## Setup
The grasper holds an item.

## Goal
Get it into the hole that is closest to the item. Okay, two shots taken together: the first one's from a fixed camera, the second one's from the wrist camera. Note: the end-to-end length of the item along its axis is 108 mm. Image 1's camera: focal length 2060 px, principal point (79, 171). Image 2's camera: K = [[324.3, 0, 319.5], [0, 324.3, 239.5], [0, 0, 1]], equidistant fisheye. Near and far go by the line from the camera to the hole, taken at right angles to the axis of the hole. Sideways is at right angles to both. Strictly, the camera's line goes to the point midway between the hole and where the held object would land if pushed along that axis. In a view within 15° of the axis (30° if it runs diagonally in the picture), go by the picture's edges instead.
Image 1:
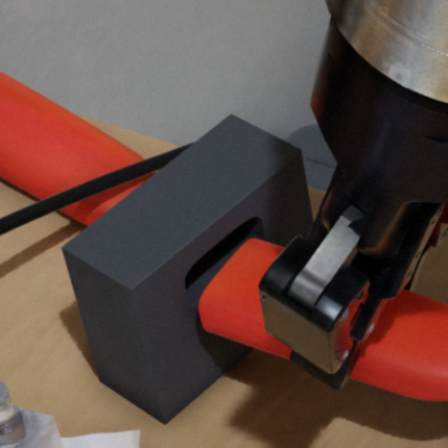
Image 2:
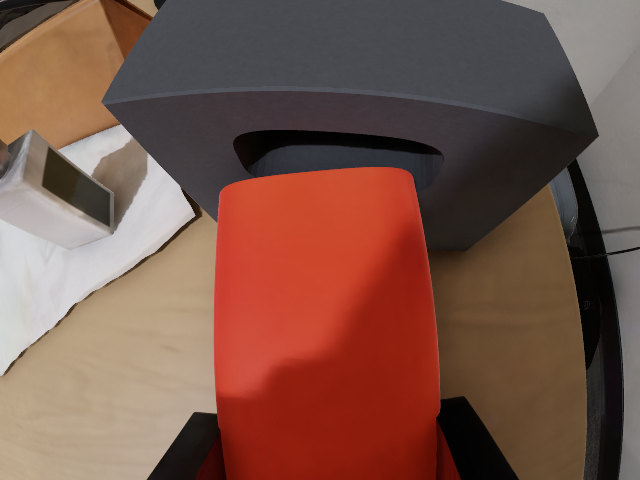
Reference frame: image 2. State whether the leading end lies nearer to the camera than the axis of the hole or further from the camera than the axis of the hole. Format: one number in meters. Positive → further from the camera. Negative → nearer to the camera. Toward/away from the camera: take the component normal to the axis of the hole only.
0.006

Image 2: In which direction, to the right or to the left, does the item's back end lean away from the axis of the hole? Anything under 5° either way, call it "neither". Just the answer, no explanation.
Right

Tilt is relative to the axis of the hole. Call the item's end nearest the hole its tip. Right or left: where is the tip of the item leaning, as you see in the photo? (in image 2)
left

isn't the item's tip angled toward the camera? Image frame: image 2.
no

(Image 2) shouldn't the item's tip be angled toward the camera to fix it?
yes

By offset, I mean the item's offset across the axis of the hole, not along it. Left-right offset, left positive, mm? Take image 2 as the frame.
3 mm

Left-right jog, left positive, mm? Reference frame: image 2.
-3 mm
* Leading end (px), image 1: (229, 283)
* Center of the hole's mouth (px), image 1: (225, 261)
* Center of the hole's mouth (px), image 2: (336, 163)
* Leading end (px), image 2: (316, 194)
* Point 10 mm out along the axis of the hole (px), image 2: (331, 208)
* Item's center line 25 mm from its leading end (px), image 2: (323, 312)
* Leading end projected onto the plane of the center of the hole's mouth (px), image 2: (319, 175)
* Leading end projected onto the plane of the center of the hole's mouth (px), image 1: (220, 278)

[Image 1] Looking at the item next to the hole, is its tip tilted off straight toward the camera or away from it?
Its tip is tilted off toward the camera.

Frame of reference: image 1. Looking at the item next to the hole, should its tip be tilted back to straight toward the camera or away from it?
Its tip should be tilted back away from the camera.

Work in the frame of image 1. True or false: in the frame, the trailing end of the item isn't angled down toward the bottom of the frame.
True

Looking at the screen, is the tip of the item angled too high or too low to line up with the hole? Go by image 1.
Too low
